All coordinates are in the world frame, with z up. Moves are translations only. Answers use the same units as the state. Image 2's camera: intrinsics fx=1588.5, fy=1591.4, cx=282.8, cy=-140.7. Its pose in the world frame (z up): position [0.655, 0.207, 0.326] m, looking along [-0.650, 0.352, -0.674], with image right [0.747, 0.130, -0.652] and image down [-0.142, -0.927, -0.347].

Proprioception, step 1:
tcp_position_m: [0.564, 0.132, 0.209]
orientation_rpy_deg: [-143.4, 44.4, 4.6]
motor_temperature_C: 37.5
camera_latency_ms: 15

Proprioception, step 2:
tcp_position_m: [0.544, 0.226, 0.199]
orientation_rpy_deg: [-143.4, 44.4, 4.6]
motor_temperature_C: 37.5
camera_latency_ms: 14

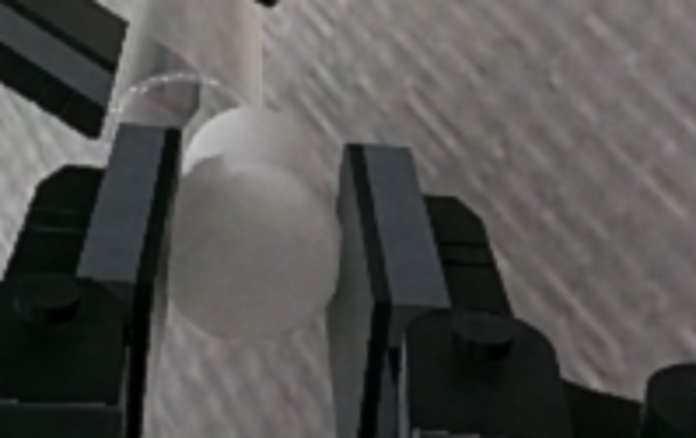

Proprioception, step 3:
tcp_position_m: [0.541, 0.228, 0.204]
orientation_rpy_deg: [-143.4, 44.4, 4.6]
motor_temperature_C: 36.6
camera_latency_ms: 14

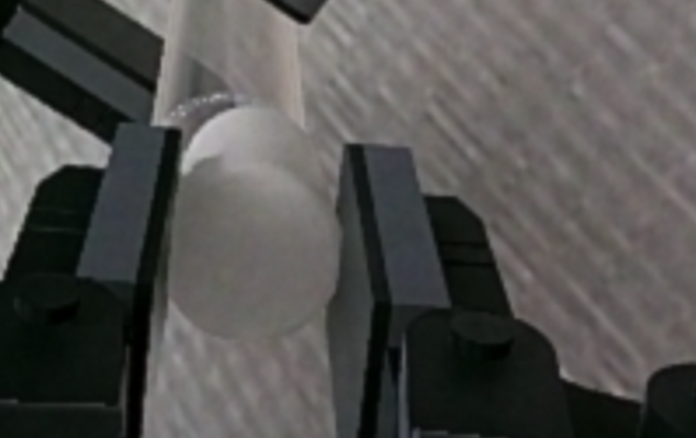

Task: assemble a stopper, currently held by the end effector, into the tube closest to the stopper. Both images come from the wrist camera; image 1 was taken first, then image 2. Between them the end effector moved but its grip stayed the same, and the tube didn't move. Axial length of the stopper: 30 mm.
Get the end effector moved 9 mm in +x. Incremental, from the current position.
[0.009, 0.000, 0.000]
